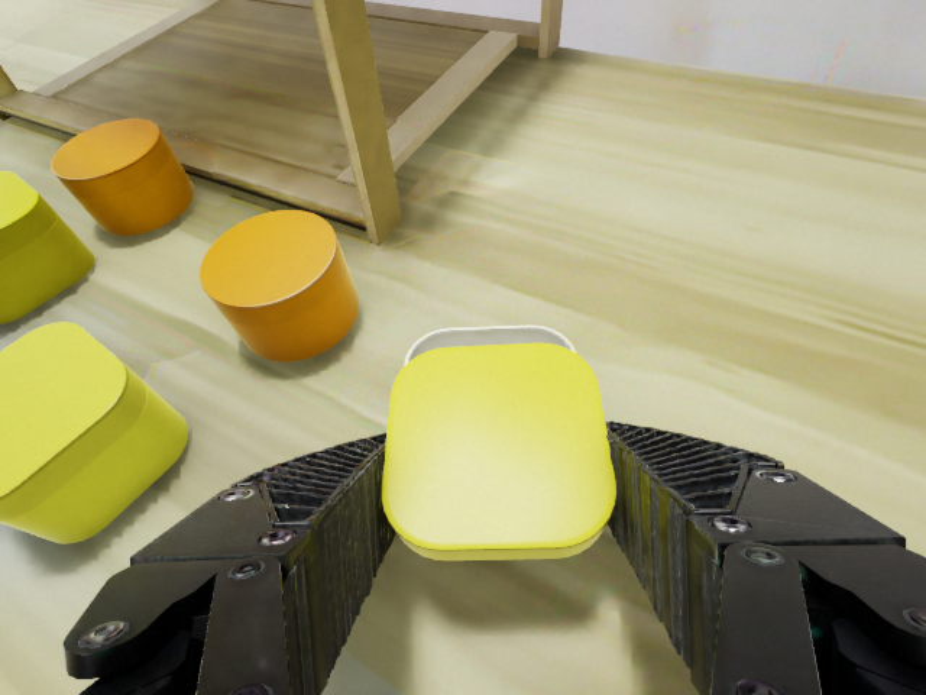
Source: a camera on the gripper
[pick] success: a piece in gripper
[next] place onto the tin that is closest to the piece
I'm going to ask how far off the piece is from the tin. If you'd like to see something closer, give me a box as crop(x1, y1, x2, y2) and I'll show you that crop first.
crop(240, 140, 770, 670)
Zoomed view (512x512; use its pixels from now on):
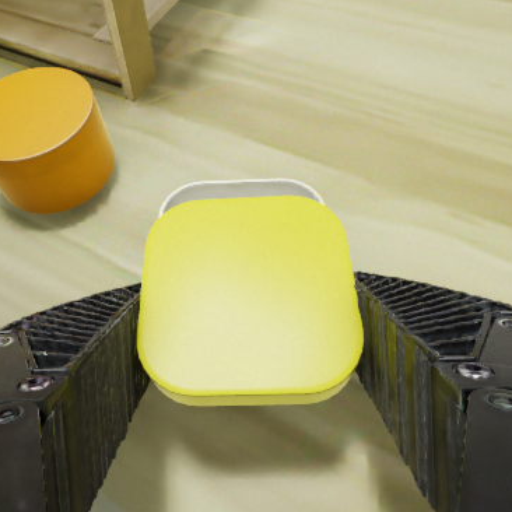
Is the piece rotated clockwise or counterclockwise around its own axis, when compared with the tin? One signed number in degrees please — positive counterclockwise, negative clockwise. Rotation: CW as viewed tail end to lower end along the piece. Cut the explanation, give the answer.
+1.1
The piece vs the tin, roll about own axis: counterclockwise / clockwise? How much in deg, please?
1.1 deg counterclockwise
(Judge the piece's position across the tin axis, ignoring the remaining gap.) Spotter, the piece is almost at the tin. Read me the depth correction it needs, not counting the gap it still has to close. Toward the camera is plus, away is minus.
-17.3 mm
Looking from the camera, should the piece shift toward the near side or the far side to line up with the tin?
Far side
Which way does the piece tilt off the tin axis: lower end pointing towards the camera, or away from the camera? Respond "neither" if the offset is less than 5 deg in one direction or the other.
neither
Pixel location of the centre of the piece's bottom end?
[247, 300]
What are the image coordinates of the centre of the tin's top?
[241, 248]
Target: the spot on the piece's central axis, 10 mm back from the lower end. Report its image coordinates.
[246, 285]
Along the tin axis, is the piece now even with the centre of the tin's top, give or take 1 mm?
yes
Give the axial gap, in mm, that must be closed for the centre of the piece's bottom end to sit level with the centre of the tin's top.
0.8 mm
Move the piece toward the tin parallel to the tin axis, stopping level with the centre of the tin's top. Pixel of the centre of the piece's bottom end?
[247, 301]
